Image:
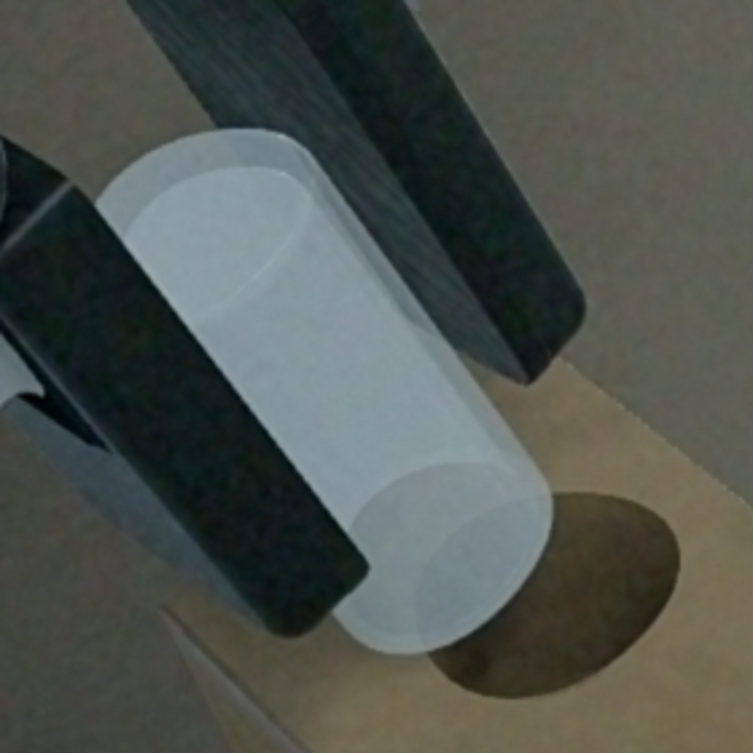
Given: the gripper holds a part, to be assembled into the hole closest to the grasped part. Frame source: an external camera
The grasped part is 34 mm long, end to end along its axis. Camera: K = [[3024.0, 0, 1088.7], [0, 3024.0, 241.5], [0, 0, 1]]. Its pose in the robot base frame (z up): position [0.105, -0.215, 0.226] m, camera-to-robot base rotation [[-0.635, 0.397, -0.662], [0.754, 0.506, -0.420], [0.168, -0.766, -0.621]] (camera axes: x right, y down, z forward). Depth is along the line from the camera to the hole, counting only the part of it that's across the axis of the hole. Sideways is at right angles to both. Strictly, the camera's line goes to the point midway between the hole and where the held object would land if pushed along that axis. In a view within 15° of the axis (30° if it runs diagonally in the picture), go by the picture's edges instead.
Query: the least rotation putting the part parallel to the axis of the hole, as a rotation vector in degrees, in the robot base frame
[0, -10, -2]
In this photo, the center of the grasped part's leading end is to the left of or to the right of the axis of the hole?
Left
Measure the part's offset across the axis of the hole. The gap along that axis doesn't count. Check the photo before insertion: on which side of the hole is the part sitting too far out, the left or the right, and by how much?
The left, 5 mm
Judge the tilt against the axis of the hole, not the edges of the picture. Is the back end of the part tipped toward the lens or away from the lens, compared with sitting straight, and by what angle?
Toward the lens, 5°
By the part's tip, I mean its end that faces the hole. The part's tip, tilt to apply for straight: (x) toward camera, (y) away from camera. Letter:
x
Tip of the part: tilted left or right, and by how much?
Right by 9°
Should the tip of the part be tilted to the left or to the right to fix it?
The tip should be tilted to the left.
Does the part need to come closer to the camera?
Yes.
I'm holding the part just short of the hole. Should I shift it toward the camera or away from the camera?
I should shift it toward the camera.
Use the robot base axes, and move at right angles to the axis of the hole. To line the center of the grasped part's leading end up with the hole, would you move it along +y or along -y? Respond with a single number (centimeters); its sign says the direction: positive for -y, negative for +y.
-0.6
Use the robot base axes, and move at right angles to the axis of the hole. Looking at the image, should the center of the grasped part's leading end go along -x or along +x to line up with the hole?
-x
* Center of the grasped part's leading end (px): (436, 545)
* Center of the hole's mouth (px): (544, 588)
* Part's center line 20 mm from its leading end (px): (302, 367)
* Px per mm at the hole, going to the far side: 11.0
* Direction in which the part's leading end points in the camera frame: [0.24, 0.61, 0.76]
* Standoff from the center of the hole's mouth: 0.4 cm
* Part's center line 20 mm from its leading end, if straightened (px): (346, 325)
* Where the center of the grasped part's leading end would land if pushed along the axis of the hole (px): (451, 581)
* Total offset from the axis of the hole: 0.7 cm
